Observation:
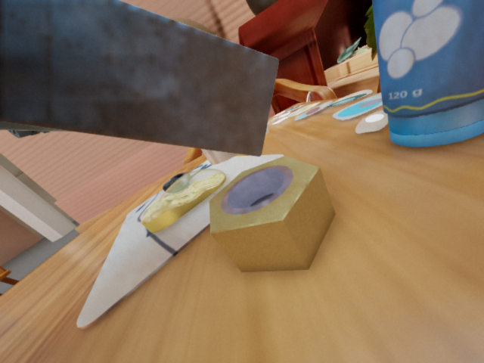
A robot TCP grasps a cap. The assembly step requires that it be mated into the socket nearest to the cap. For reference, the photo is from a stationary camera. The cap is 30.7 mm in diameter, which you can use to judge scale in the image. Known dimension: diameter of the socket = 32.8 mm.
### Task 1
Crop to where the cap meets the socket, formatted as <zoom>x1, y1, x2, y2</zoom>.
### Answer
<zoom>180, 80, 310, 210</zoom>
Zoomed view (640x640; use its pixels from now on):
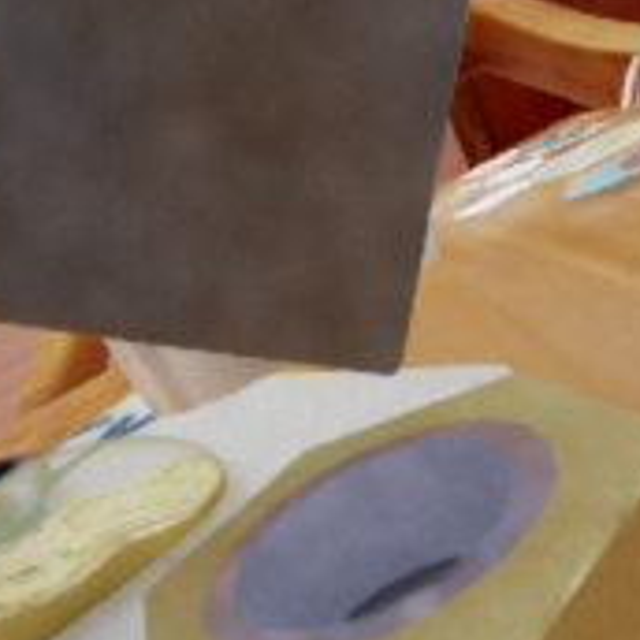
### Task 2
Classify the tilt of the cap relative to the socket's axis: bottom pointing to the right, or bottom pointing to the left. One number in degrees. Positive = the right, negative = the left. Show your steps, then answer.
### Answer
Bottom at [290, 326]
10 mm back along its center line: [235, 230]
If it were straight, that would be at [238, 229]
The difference has a component of 2.6 px to the left
At about 11.02 px/mm, that's 2.6 / 11.02 = 0.2 mm
Its upper end leans asin(0.2 / 10) = 1° that way, so its bottom points to the right
Final answer: +1
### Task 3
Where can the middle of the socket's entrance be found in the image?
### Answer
[367, 524]
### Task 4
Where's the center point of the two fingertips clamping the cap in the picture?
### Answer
[339, 185]
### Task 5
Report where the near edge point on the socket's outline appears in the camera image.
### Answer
[404, 598]
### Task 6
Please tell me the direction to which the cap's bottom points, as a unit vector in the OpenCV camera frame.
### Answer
[0.49, 0.80, 0.35]
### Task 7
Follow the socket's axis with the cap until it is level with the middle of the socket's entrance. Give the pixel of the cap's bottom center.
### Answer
[389, 512]
